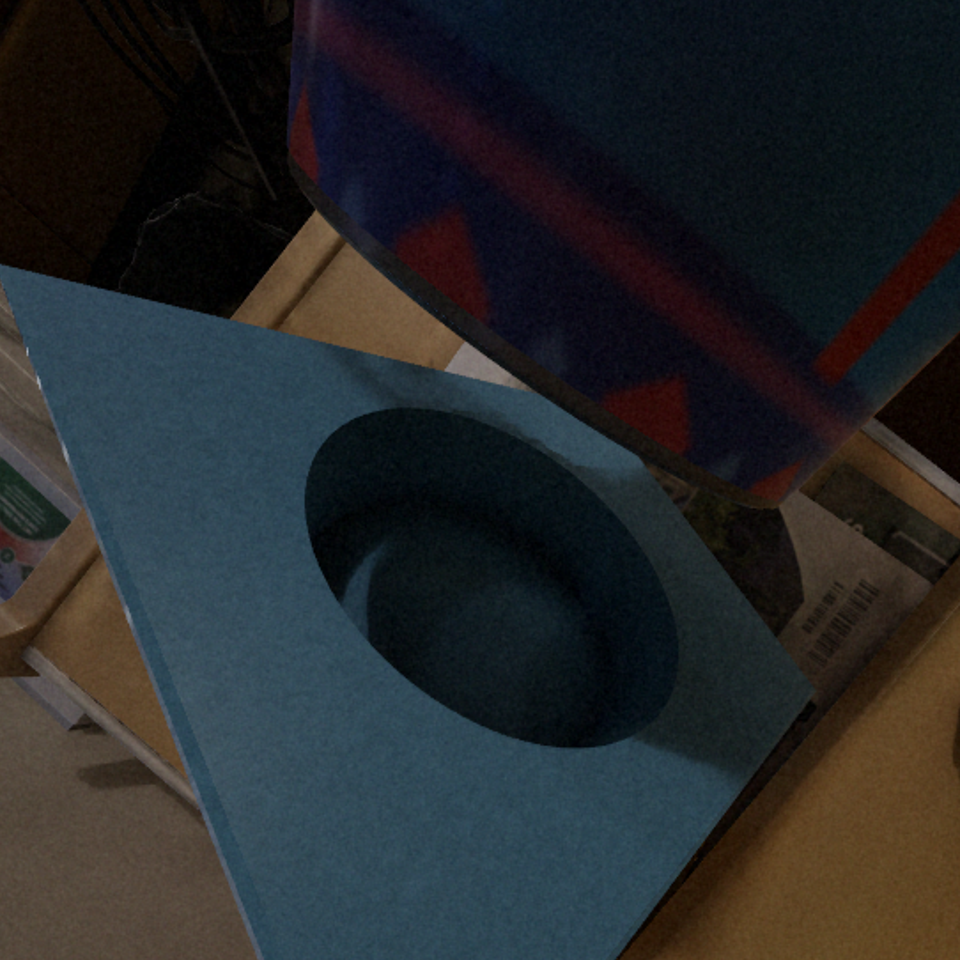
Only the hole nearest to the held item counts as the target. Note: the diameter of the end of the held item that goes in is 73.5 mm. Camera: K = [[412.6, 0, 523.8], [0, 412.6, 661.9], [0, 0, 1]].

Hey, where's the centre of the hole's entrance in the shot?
(530, 554)
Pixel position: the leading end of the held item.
(576, 348)
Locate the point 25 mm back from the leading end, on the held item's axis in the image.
(705, 88)
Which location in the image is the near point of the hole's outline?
(447, 707)
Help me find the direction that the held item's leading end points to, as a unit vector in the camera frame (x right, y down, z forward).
[-0.46, 0.60, 0.66]
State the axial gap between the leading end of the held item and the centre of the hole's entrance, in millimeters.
29.4 mm
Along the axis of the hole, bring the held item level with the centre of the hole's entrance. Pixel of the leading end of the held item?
(487, 501)
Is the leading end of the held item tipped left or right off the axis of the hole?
Right
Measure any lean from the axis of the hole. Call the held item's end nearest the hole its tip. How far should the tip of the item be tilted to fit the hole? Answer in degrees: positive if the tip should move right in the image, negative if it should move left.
-4.7°
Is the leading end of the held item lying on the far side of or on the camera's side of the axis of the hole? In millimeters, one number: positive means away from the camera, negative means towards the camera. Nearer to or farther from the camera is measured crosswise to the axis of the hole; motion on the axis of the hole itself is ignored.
5.7
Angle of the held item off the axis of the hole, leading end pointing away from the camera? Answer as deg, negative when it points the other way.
-6.7
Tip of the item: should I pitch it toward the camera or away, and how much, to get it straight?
Away, 6.7°
